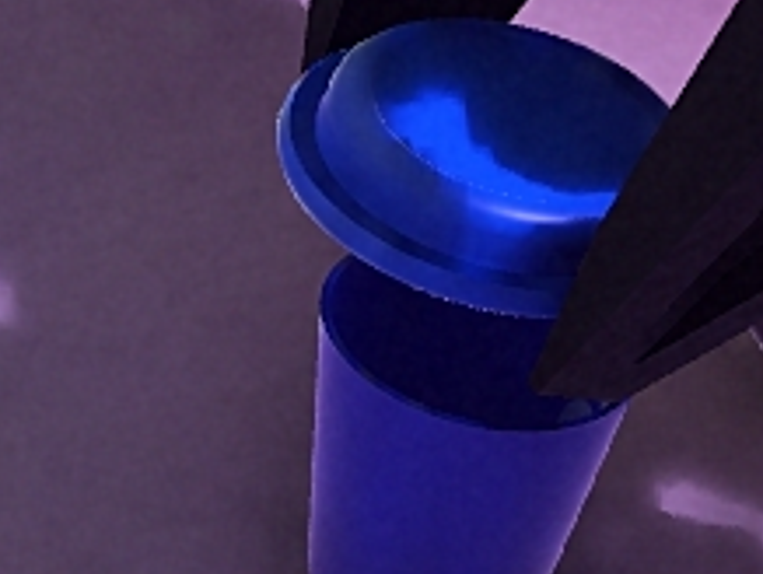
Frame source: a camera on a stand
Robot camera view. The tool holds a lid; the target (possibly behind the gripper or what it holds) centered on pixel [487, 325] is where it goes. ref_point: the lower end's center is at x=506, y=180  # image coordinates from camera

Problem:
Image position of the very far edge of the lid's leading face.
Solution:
x=534, y=70
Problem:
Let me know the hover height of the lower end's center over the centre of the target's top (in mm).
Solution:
17.8
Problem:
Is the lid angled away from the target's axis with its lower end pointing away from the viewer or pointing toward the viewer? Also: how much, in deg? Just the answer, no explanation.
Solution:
4 degrees away
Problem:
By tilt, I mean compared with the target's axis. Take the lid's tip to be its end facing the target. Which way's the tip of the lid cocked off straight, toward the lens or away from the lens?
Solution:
Away
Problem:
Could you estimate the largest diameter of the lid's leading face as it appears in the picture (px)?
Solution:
452
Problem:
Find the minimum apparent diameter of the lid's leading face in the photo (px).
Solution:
252
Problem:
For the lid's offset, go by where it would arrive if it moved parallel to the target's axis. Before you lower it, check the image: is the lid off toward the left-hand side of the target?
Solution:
Yes
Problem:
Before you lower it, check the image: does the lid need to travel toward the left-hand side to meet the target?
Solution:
No
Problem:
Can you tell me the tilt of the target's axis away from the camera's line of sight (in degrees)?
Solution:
54
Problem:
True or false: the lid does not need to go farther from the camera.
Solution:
False
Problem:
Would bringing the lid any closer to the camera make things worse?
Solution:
Yes
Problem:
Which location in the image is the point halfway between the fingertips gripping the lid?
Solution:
x=467, y=255
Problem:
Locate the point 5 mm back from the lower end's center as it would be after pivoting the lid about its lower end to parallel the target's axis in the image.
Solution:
x=518, y=130
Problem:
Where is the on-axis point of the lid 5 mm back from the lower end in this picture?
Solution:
x=517, y=132
